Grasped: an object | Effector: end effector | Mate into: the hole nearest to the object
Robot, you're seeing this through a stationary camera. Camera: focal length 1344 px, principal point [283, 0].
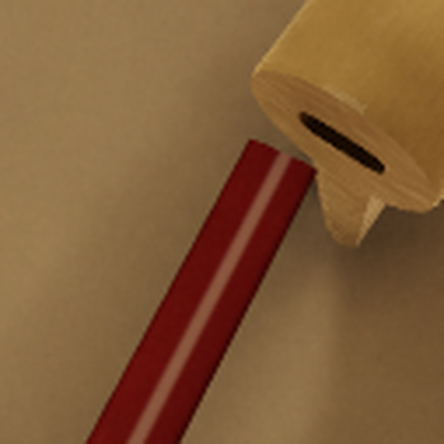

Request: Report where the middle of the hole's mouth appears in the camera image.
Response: [341, 142]
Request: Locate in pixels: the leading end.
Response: [282, 156]
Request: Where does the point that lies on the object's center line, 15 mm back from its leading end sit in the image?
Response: [193, 326]
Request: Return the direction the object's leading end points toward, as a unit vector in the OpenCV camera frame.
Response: [0.44, -0.79, 0.43]
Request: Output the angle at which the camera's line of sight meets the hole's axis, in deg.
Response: 72.9
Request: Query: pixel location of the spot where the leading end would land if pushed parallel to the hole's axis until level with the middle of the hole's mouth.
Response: [313, 113]
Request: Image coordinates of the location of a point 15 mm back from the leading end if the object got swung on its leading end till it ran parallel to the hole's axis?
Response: [168, 313]
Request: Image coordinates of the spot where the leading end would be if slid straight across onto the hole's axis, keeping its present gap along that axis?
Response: [310, 185]
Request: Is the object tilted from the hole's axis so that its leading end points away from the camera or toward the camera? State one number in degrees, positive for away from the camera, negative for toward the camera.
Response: 4.3
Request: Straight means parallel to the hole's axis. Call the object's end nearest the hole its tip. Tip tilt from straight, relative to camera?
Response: 4.3° away from the camera.
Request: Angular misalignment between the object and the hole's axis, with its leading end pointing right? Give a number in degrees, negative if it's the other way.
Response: -8.1
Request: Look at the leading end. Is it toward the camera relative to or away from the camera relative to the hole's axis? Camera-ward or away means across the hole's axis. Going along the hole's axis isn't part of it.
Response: toward
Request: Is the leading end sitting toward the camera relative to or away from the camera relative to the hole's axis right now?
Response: toward
